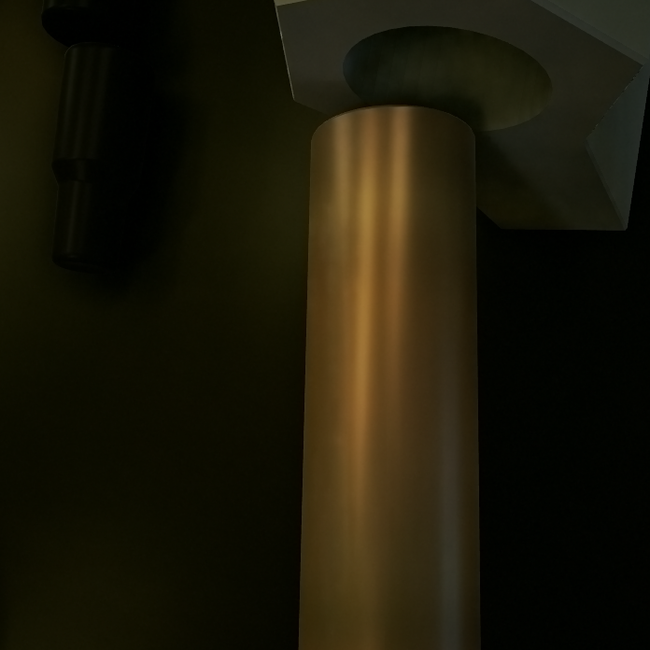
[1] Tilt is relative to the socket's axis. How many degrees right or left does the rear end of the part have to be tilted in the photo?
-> 10° left.
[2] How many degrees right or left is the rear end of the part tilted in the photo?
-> 10° right.
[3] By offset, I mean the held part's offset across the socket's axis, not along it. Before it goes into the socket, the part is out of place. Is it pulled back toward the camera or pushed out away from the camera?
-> Pushed out
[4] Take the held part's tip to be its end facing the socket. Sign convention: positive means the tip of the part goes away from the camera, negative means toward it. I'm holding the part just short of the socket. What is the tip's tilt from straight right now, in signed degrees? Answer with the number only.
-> 2
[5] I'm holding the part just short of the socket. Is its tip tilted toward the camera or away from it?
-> Away from the camera.
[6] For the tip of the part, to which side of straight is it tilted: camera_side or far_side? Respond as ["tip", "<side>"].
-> ["tip", "far_side"]
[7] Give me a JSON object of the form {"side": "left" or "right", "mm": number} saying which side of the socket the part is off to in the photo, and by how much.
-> {"side": "left", "mm": 5.2}
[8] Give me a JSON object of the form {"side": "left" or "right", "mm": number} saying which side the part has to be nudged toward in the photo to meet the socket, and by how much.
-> {"side": "right", "mm": 5.2}
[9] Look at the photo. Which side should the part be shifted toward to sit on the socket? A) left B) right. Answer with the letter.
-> B
